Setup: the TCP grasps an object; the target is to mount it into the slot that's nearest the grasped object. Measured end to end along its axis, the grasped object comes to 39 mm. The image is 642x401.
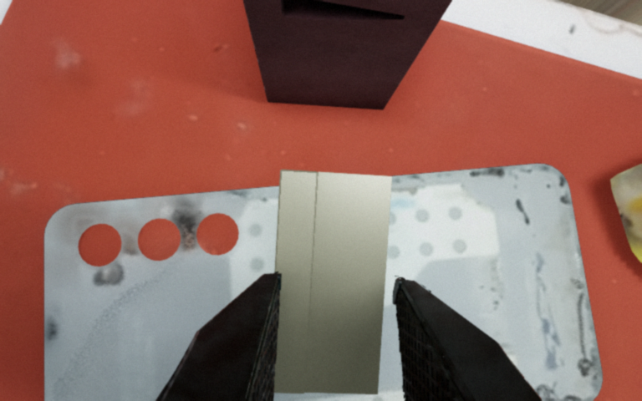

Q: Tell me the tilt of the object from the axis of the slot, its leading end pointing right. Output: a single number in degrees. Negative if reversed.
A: 1
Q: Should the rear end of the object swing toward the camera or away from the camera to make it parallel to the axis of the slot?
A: toward
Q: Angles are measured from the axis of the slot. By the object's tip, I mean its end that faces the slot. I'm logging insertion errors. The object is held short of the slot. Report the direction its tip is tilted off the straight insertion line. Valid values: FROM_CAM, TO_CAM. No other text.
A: TO_CAM
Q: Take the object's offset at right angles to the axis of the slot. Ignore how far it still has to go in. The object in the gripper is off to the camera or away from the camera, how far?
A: To the camera, 1.6 mm.
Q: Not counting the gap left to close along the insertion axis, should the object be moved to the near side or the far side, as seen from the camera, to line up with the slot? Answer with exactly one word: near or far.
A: far
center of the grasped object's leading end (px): (336, 172)
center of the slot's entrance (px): (343, 12)
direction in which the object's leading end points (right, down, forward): [0.06, -1.00, -0.03]
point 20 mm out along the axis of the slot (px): (339, 114)
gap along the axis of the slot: 31.1 mm
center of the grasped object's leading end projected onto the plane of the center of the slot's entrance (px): (343, 6)
